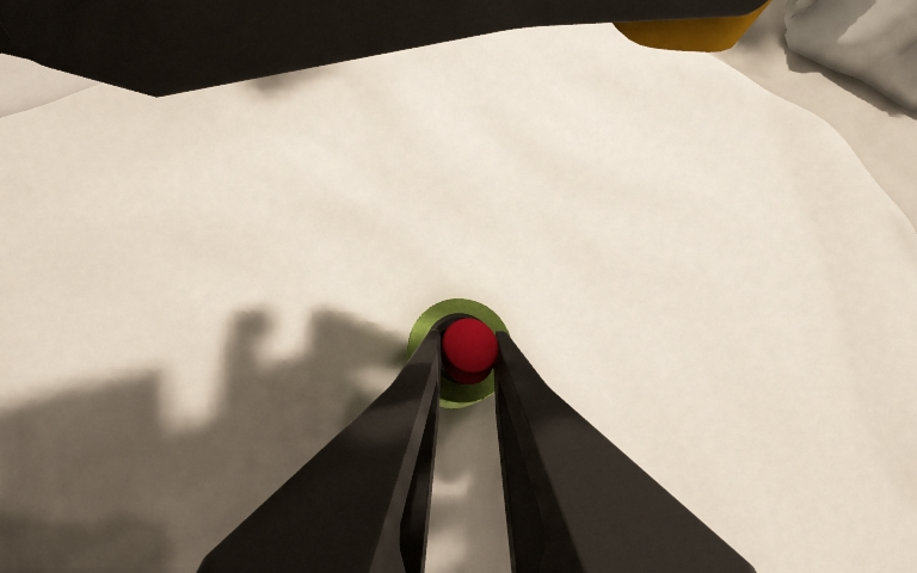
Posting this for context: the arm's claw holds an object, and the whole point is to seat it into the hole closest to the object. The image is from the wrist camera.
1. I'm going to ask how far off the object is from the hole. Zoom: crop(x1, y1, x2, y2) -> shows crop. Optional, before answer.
crop(400, 300, 540, 440)
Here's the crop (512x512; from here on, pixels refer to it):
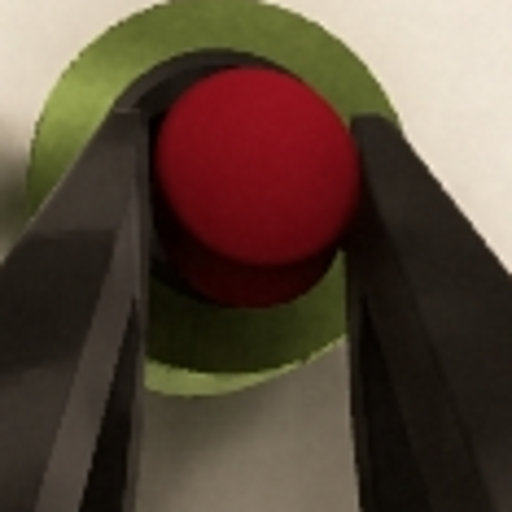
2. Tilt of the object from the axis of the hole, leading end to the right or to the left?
right
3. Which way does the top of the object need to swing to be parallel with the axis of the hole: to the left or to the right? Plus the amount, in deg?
2.3° right
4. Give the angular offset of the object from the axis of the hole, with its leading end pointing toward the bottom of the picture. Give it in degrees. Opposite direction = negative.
-4.4
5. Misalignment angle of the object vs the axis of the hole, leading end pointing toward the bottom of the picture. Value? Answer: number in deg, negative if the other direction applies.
-4.4
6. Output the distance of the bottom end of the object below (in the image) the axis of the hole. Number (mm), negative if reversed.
+3.5
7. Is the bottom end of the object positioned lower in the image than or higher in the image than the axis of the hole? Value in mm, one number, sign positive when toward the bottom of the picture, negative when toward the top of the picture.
+3.5
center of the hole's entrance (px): (225, 175)
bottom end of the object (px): (247, 206)
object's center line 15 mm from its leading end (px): (267, 185)
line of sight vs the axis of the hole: 14.2°
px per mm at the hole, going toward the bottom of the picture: 10.6
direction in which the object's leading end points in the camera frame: [-0.08, 0.30, 0.95]
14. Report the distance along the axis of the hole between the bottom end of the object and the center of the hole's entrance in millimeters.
Hard to tell from nearly end-on: about 0 to 9 mm. A side view would settle it.
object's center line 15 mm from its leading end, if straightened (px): (275, 170)
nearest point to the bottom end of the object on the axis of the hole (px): (230, 167)
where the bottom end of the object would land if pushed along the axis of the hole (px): (241, 213)
